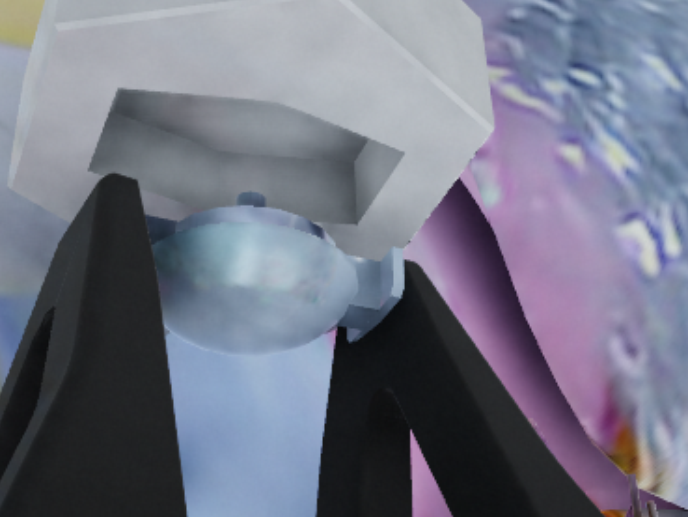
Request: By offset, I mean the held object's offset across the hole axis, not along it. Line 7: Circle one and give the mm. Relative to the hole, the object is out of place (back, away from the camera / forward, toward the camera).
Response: Back, away from the camera, 1.6 mm
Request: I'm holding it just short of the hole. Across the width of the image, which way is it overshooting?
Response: To the right.
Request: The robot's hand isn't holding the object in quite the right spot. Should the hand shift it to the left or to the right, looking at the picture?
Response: It should shift it to the left.
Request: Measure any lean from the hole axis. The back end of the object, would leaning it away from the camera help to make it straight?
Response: No
